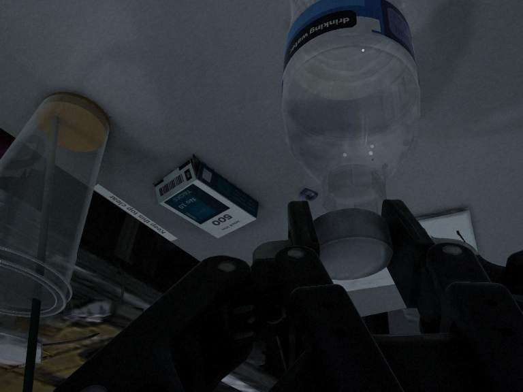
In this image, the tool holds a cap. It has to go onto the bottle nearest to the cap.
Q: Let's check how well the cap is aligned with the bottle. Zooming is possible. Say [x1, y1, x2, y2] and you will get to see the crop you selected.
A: [260, 130, 410, 280]
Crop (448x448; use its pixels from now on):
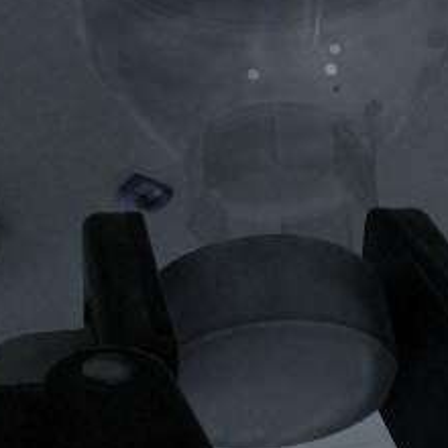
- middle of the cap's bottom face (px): (255, 303)
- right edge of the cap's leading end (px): (382, 290)
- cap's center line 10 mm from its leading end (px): (267, 376)
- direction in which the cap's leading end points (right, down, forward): [-0.02, -0.79, 0.61]
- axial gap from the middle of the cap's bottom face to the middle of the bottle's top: 16 mm
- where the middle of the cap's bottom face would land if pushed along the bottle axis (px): (252, 200)
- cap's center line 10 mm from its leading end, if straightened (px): (257, 376)
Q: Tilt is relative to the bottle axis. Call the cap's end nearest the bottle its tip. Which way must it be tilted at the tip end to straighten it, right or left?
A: right
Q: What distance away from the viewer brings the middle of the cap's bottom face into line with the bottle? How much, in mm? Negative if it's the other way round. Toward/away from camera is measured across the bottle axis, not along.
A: 4
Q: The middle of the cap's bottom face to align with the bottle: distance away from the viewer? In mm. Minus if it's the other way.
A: 4
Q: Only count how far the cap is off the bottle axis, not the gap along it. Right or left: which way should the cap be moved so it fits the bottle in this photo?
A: right
